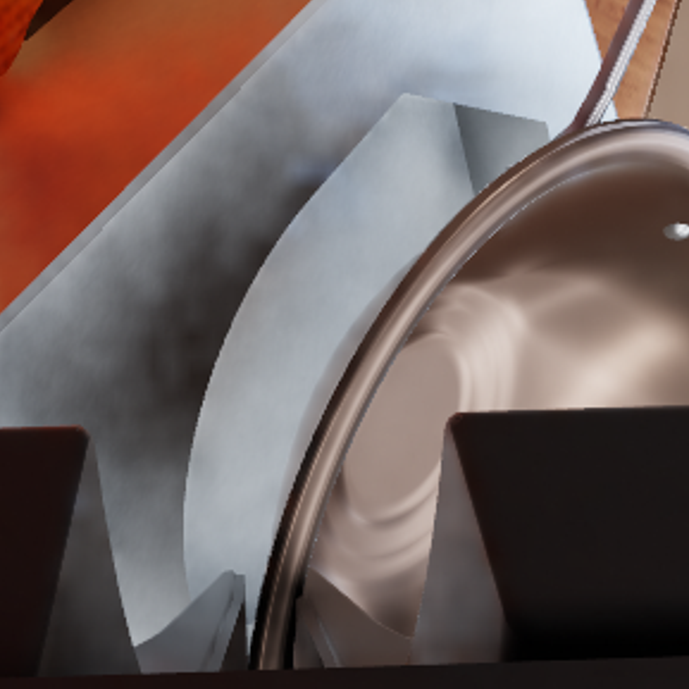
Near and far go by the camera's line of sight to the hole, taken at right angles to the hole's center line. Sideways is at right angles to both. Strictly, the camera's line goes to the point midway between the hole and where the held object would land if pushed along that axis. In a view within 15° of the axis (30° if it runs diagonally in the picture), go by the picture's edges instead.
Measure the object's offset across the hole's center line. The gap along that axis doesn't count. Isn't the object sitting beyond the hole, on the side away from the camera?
No

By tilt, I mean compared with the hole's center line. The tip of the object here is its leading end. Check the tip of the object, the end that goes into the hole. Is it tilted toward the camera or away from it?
Away from it

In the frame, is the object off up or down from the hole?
down
